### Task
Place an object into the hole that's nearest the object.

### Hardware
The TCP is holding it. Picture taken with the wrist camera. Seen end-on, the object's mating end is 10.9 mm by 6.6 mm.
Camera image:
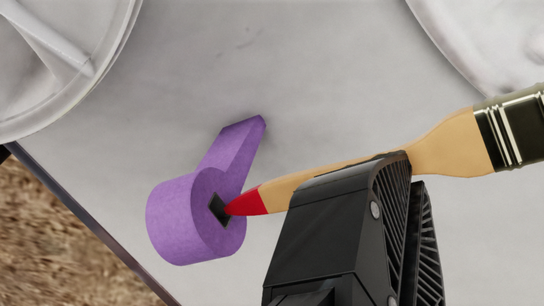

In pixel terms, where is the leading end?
(226, 209)

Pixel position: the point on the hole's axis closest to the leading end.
(220, 210)

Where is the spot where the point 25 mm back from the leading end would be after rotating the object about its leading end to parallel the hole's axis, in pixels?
(277, 195)

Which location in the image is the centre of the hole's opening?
(220, 210)

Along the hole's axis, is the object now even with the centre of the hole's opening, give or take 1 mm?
yes

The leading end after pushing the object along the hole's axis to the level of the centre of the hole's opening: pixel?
(226, 209)

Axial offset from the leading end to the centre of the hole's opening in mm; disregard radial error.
0.2 mm

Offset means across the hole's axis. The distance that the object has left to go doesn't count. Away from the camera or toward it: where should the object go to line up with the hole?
Toward it

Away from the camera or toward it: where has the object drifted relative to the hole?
Away from it

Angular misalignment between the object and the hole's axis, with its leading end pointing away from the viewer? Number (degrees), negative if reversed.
0

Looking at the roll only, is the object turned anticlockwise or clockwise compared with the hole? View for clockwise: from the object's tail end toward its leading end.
clockwise

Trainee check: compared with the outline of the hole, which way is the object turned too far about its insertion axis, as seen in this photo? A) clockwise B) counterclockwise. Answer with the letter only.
A

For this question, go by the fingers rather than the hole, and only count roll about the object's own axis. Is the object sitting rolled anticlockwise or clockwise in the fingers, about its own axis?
clockwise
